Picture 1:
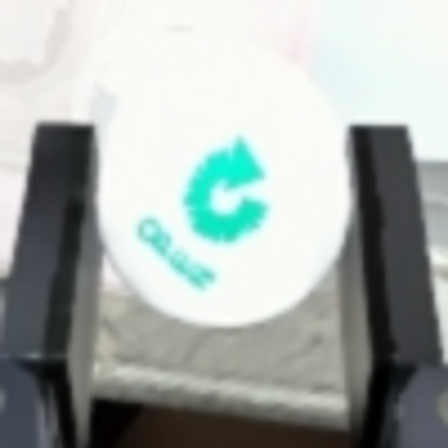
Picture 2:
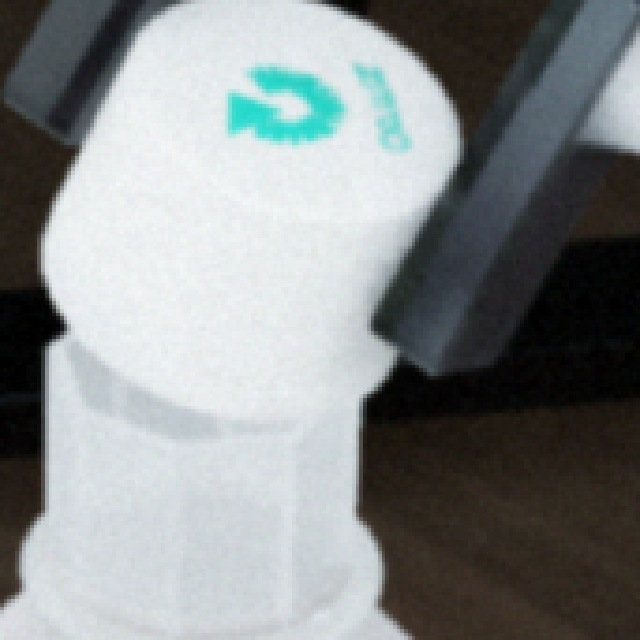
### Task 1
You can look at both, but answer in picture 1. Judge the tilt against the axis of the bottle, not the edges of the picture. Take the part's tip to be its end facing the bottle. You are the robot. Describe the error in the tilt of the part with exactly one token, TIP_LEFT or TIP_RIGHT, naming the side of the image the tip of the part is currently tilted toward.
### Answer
TIP_RIGHT

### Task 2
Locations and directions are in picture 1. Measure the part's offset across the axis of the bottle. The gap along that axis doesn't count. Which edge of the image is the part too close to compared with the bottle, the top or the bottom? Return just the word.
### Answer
bottom

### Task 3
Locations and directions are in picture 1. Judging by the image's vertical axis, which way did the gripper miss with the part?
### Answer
Down
